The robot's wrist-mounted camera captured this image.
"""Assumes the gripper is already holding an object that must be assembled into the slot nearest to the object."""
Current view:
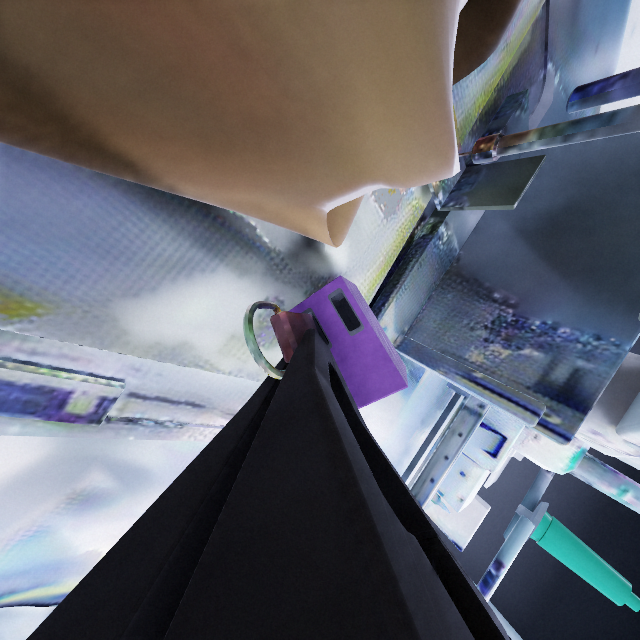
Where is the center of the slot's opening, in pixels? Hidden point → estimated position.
(315, 330)
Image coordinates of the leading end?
(312, 332)
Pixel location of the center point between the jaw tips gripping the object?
(311, 346)
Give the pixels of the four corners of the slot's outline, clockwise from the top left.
(301, 317), (311, 311), (329, 343), (319, 350)
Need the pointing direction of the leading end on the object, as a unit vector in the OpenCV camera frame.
[0.29, 0.00, 0.96]
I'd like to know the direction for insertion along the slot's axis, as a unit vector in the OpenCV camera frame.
[0.34, -0.03, 0.94]
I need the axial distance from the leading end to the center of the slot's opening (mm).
2.7 mm
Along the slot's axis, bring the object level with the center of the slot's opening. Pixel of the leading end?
(315, 331)
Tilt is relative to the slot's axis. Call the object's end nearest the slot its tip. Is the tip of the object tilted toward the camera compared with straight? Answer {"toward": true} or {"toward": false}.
{"toward": false}
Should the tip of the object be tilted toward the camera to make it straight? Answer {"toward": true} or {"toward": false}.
{"toward": true}
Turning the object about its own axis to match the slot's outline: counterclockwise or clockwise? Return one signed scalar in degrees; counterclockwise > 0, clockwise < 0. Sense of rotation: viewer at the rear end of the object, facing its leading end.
+8.4
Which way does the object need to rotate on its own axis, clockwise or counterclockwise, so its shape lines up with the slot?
counterclockwise
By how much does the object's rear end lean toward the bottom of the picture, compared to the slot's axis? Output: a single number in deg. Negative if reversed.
-1.1
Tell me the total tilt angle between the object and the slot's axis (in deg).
3.7 deg
